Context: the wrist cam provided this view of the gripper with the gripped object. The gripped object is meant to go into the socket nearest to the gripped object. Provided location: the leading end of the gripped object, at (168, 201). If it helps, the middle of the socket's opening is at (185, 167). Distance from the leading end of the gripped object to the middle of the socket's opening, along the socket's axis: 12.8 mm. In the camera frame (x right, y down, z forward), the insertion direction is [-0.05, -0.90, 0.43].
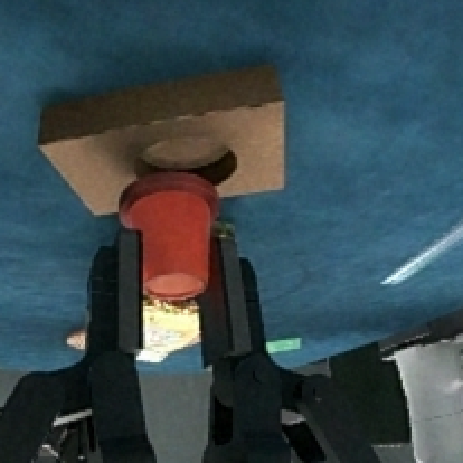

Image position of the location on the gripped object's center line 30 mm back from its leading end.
(174, 285)
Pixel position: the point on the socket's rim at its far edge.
(186, 193)
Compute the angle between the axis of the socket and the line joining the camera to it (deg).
58 degrees
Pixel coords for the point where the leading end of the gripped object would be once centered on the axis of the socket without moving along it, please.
(188, 200)
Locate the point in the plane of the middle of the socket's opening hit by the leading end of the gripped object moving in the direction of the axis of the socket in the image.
(166, 168)
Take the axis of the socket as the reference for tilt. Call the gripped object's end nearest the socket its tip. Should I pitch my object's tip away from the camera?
No.
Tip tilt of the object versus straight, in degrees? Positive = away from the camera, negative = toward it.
+6°
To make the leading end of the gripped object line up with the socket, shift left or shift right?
Right
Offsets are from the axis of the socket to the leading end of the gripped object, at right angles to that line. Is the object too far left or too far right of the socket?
left
